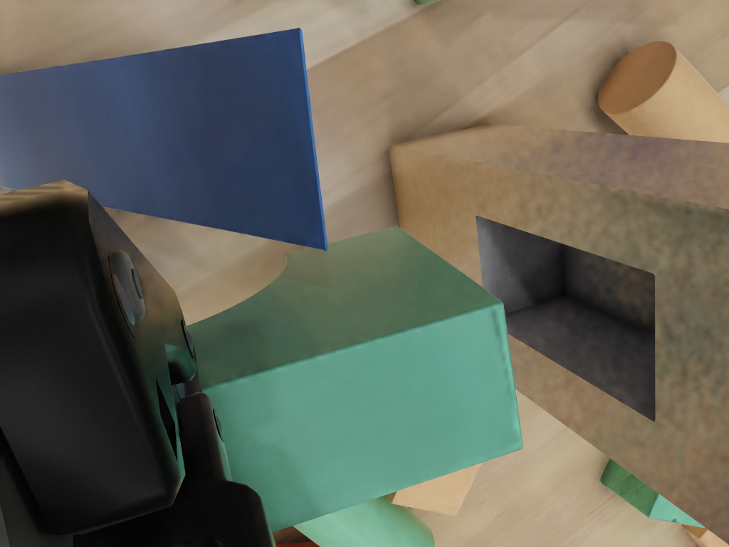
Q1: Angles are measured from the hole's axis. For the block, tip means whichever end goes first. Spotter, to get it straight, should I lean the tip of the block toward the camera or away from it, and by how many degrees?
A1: Away from the camera, 7°
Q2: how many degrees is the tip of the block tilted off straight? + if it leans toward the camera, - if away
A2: +7°
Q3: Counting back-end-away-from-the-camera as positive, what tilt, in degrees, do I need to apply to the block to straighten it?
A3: -7 degrees
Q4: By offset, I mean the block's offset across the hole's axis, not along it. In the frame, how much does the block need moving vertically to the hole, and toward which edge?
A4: 4.5 mm, toward the bottom edge
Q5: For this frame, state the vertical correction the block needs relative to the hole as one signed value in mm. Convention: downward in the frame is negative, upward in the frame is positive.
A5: -4.5 mm
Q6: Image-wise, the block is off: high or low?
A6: High
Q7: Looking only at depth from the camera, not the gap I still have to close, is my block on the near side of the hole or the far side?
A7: It's on the near side.
